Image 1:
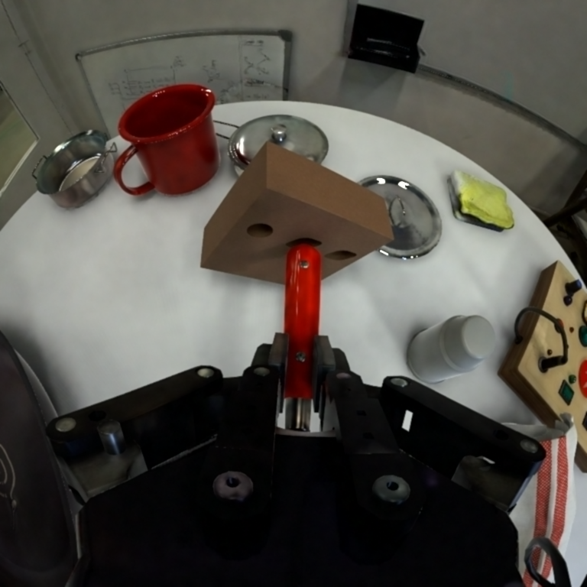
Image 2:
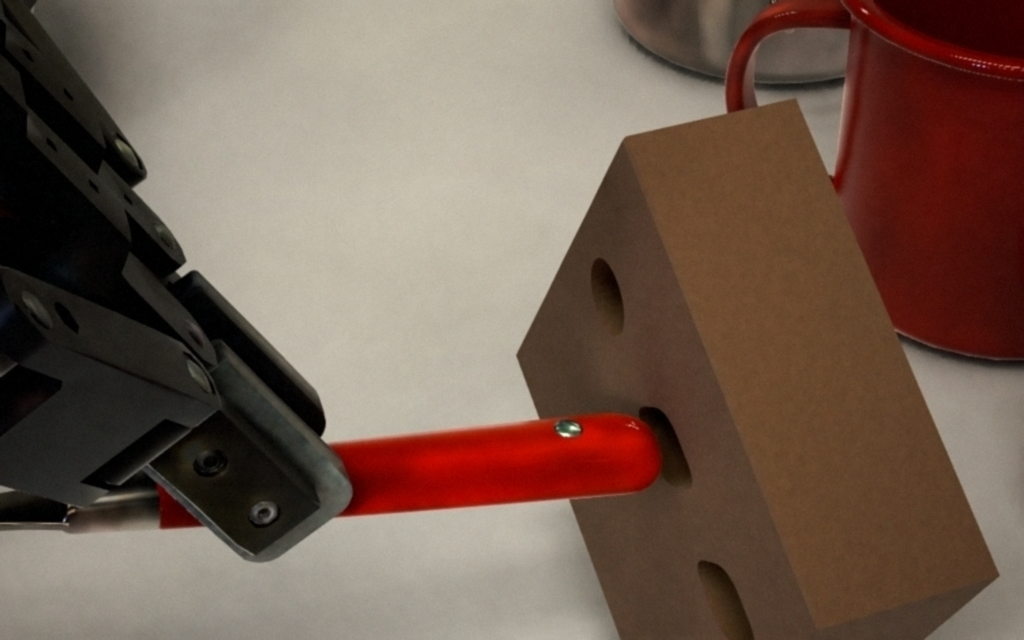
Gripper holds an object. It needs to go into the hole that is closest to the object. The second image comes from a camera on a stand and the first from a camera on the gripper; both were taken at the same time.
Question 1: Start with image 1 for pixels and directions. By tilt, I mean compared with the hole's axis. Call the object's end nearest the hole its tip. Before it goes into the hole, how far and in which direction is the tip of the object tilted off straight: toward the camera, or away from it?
6° away from the camera
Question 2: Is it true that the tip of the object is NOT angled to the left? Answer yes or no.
yes
